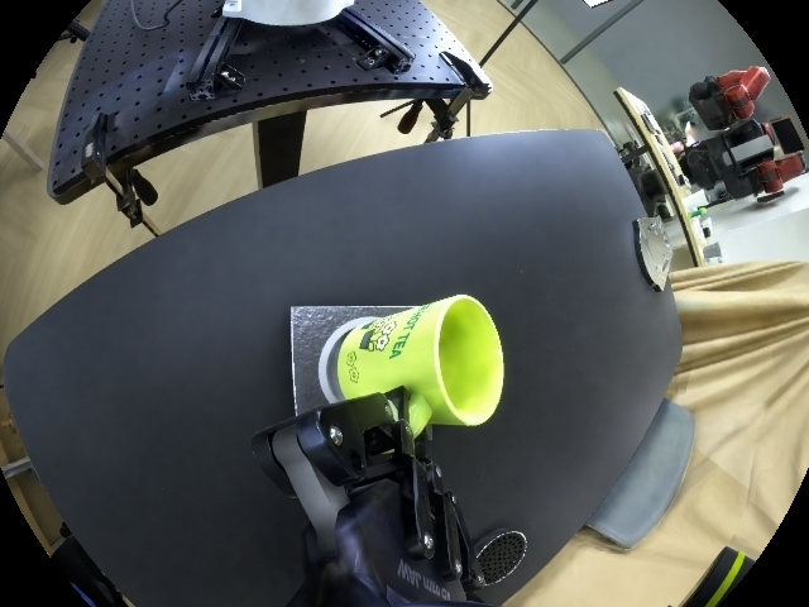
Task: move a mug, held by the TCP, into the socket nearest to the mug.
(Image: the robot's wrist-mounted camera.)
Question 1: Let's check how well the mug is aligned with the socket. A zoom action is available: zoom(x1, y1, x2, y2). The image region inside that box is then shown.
zoom(270, 270, 520, 520)
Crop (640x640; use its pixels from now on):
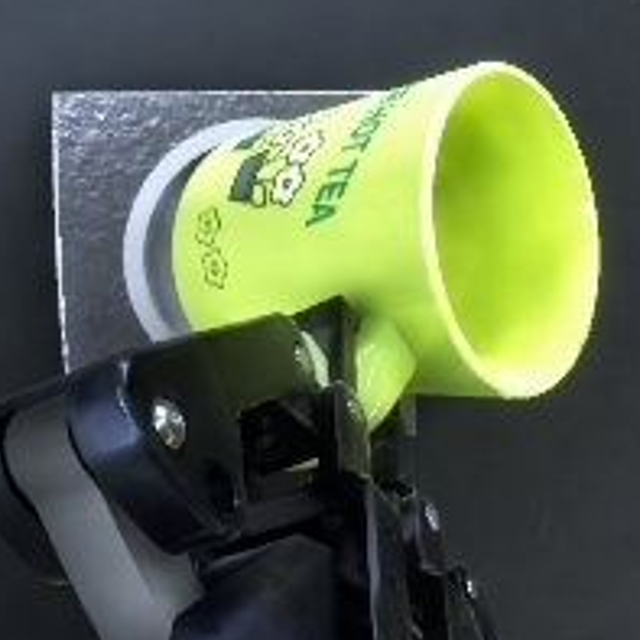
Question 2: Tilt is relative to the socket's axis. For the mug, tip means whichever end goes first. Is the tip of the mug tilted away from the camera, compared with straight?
No
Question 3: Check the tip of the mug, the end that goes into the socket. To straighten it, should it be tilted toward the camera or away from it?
Away from it
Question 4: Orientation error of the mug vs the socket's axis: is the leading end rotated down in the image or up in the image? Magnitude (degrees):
13° down
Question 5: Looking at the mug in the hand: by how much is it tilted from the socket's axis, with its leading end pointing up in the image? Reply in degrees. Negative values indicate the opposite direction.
-13
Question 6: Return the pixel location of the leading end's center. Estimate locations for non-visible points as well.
(274, 256)
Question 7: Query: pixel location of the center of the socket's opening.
(262, 256)
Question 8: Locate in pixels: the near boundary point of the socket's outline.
(147, 225)
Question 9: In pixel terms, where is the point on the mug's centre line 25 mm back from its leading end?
(328, 251)
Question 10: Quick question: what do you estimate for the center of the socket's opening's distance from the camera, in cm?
27.6 cm
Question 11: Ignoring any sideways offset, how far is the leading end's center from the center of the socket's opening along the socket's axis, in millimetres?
Hard to tell at this size: roughly 0 to 22 mm. A closer look would settle it.
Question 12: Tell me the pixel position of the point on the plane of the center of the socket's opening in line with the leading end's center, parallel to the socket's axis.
(260, 253)
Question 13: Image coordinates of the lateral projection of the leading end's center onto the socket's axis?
(277, 259)
